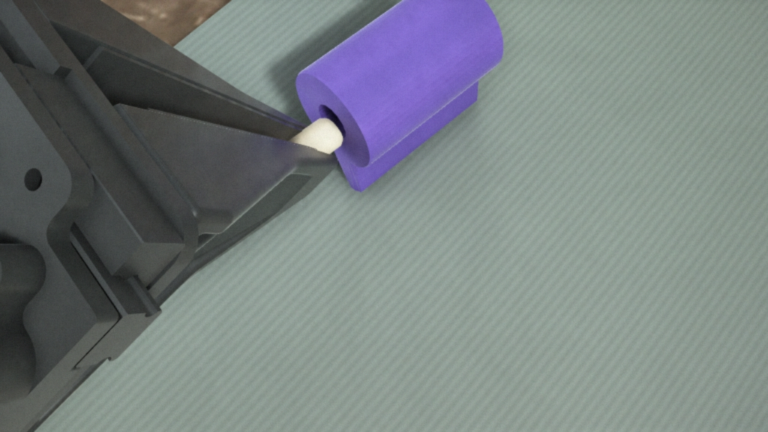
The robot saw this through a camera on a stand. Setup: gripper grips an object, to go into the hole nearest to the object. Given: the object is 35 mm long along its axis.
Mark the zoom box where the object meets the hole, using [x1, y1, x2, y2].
[280, 70, 380, 170]
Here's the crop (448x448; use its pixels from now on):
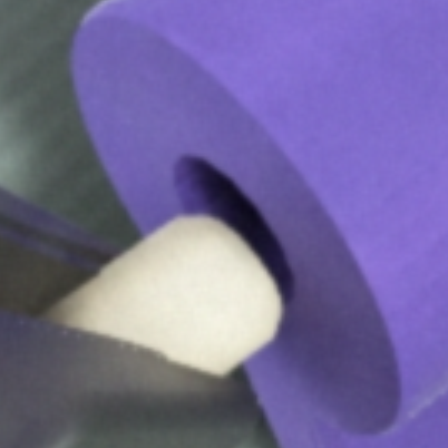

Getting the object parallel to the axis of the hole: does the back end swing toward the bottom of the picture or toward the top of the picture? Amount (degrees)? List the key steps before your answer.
Leading end at (247, 263)
10 mm back along its center line: (97, 371)
If it were straight, that would be at (99, 373)
The difference has a component of 2.8 px toward the top of the picture
At about 19.63 px/mm, that's 2.8 / 19.63 = 0.1 mm
Its back end leans asin(0.1 / 10) = 1° that way, so its leading end points toward the bottom of the picture
Answer: Down, 1°

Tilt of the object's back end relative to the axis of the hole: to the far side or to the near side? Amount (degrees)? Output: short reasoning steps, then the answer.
If it were straight, the object would be seen about 71° from end-on
It's seen about 71° from end-on
Its back end leans 71 - 71 = 0°
Answer: 0°

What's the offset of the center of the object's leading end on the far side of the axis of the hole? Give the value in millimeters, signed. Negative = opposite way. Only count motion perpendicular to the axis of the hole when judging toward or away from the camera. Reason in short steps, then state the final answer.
Leading end at (247, 263), hole at (233, 231)
Gap along the axis ≈ 0.6 mm
Pushed straight in, it lands at (255, 257)
Its miss has a component of 2.8 px to the near side
Scale that way ≈ 6.25 px/mm
Offset = 2.8 / 6.25 = 0.4 mm
Answer: -0.4
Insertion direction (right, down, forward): [0.74, -0.60, 0.31]
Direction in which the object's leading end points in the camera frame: [0.75, -0.59, 0.30]
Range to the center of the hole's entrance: 17.0 cm
